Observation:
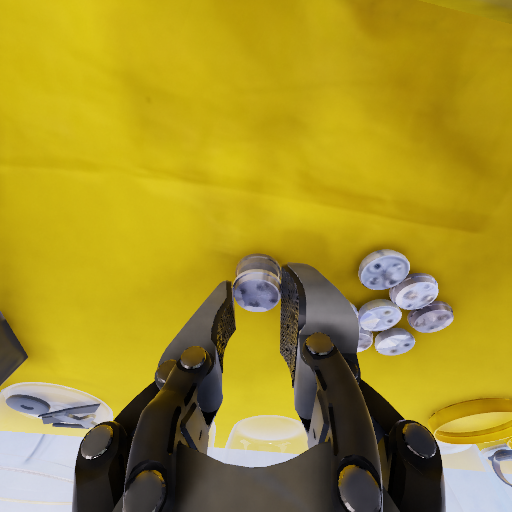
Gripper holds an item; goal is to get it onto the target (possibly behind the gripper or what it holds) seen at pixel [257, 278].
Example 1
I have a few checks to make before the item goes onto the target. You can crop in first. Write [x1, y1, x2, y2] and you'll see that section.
[200, 220, 300, 320]
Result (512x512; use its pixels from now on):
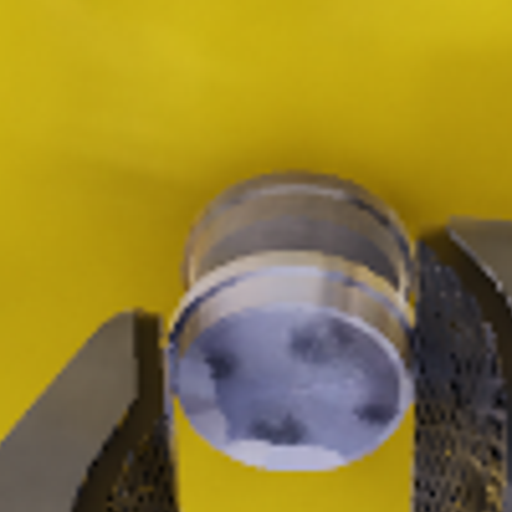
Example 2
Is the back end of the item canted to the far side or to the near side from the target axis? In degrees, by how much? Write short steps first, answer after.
If it were straight, the item would be seen about 45° from end-on
It's seen about 43° from end-on
Its back end leans 45 - 43 = 2° to the near side, so its leading end points to the far side
Final answer: 2° to the near side
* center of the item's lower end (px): [294, 346]
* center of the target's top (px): [296, 299]
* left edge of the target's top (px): [189, 296]
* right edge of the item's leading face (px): [421, 350]
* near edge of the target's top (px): [298, 215]
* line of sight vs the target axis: 42°
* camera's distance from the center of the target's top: 14.1 cm
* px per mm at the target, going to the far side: 6.8
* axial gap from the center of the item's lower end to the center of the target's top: 9.0 mm
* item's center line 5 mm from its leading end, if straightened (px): [294, 382]
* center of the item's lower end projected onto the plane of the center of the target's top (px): [296, 287]
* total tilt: 2°
